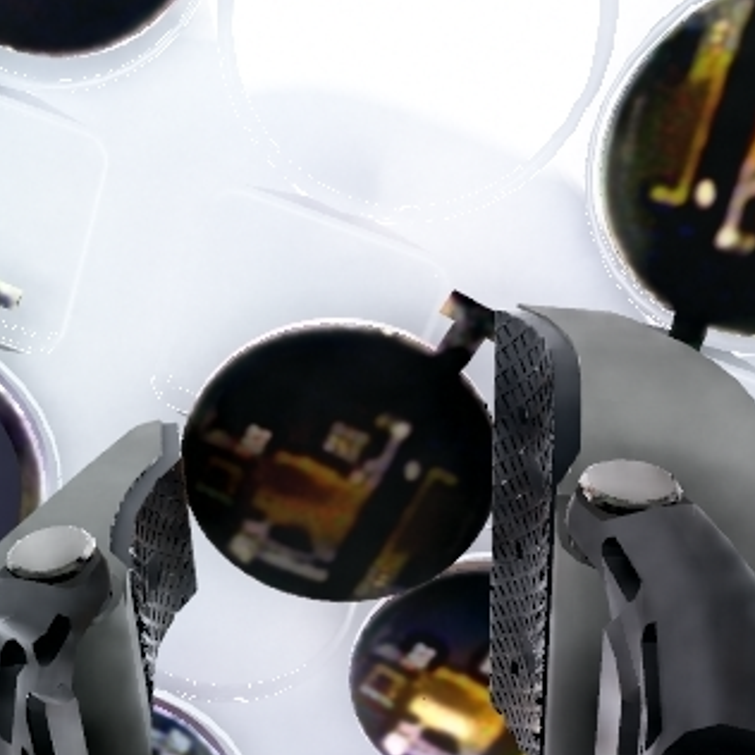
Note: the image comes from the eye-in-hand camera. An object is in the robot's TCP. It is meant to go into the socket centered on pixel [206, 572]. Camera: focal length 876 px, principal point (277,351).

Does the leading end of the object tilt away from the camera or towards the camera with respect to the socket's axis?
Towards
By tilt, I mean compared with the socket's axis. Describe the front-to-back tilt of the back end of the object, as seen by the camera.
Leaning away from the camera
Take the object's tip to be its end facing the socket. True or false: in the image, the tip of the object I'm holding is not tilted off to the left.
False
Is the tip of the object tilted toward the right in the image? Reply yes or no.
no
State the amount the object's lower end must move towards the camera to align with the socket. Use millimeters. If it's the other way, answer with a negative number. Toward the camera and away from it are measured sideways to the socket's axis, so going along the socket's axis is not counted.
-27.8
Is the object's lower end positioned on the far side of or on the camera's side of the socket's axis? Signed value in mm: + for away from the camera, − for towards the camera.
-27.8
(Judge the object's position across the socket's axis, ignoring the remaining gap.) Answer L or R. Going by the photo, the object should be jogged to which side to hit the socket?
L
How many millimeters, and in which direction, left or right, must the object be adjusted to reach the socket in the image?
14.6 mm, left
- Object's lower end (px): (338,463)
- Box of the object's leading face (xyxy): [183, 316, 498, 590]
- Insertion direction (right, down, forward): [0.14, -0.32, 0.94]
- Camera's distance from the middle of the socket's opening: 14.7 cm
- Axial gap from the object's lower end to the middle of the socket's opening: 4.2 mm
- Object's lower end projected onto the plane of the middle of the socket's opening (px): (340,450)
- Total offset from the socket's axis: 31.4 mm
